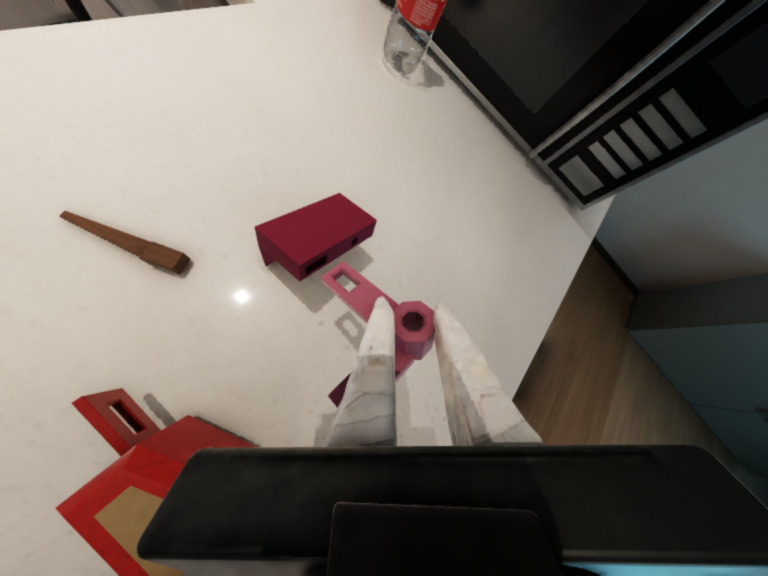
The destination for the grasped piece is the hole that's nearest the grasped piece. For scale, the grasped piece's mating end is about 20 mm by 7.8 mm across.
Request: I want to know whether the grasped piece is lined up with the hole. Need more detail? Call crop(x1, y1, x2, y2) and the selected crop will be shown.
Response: crop(280, 210, 430, 360)
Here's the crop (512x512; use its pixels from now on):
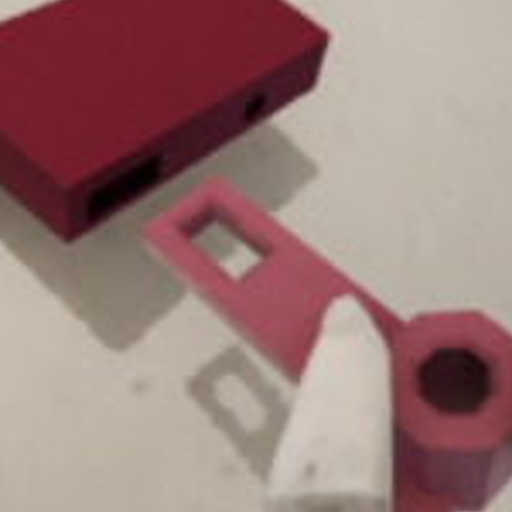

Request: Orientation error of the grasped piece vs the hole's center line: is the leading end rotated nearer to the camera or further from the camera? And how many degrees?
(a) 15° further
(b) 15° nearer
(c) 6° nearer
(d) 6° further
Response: a

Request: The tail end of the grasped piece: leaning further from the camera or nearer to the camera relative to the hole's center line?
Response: nearer

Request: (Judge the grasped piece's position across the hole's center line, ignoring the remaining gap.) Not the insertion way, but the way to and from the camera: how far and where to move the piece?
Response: 10 mm farther from the camera

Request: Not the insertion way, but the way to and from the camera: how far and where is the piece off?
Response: 10 mm too close to the camera

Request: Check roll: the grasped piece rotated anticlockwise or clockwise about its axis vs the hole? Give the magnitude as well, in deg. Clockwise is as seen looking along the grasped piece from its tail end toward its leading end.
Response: 14° anticlockwise

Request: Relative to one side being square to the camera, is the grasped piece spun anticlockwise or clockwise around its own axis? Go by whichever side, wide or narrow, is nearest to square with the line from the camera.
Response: clockwise

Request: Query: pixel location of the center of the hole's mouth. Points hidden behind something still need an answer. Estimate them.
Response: [125, 186]

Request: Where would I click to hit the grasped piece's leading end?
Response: [181, 212]

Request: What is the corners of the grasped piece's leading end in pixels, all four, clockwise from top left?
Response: [136, 228], [215, 172], [222, 196], [147, 252]

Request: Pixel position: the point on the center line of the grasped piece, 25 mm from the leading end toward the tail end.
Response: [261, 279]

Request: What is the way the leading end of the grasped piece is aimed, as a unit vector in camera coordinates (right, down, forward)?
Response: [-0.71, -0.55, 0.45]

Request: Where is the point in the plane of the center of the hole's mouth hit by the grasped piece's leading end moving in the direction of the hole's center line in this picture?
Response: [118, 159]
